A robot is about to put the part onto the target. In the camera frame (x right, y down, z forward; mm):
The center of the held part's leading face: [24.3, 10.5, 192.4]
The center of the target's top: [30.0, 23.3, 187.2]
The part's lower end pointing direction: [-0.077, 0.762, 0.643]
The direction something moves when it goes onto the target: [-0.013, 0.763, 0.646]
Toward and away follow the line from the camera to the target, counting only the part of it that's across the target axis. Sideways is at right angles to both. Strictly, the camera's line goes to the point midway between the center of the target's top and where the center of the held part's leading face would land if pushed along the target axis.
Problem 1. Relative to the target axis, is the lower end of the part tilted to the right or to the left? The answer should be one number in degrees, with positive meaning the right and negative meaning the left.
-4

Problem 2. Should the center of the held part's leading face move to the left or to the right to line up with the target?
Right

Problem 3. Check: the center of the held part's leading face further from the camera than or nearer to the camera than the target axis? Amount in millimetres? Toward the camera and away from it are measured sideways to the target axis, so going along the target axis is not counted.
Further, 11 mm

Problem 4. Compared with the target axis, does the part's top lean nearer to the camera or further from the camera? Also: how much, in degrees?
Further, 1 deg
